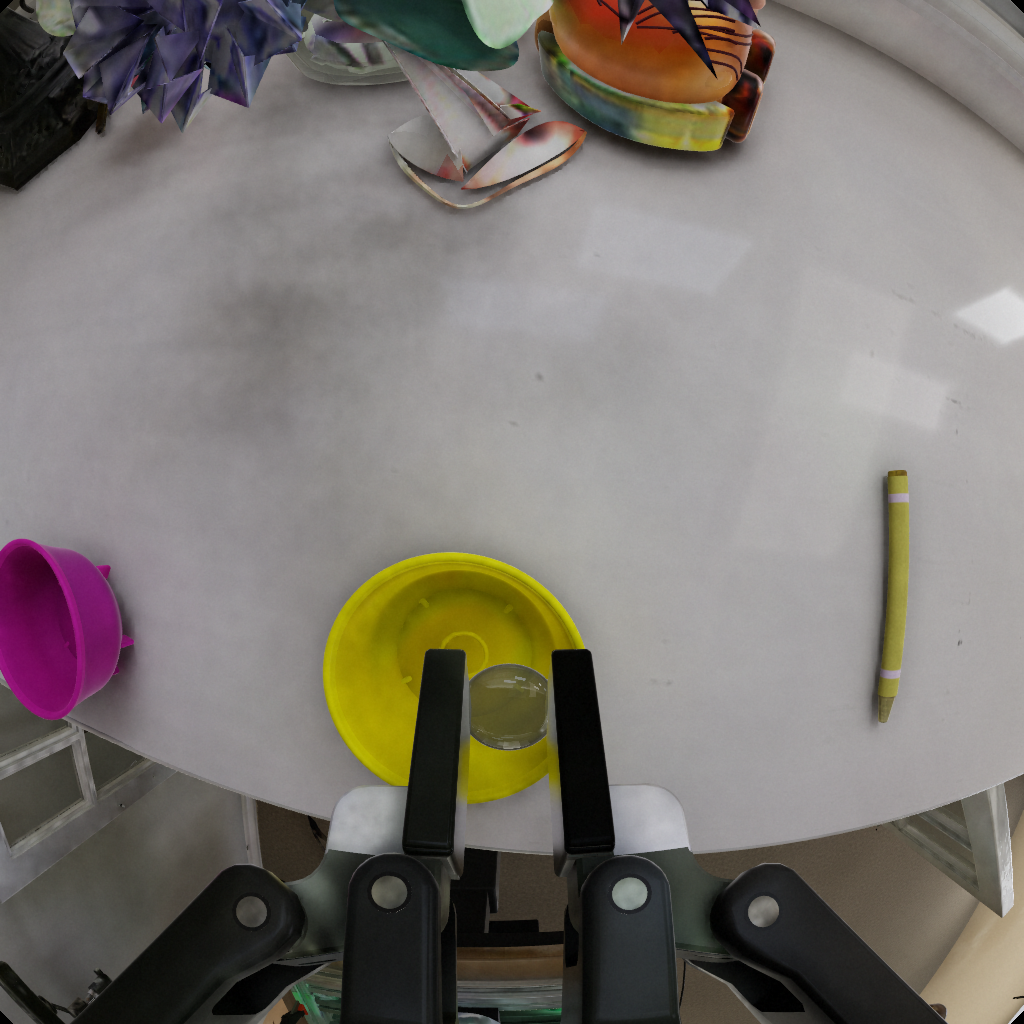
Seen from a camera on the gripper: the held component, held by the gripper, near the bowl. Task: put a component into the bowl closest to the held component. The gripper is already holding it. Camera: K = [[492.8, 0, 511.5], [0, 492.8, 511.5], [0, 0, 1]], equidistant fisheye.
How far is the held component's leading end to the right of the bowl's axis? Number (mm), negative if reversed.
11.9
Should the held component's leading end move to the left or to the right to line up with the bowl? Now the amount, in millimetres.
11.9 mm left
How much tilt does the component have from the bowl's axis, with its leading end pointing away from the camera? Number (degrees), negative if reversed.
-10
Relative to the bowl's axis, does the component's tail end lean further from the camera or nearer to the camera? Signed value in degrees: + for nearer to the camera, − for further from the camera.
-10
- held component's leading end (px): [508, 700]
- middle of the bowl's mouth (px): [452, 689]
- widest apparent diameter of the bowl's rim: 254 px
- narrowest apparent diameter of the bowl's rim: 234 px
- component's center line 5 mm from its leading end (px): [508, 713]
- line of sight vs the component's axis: 30°
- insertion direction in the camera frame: [-0.02, 0.03, 1.00]
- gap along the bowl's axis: 6.2 mm
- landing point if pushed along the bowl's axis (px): [508, 691]
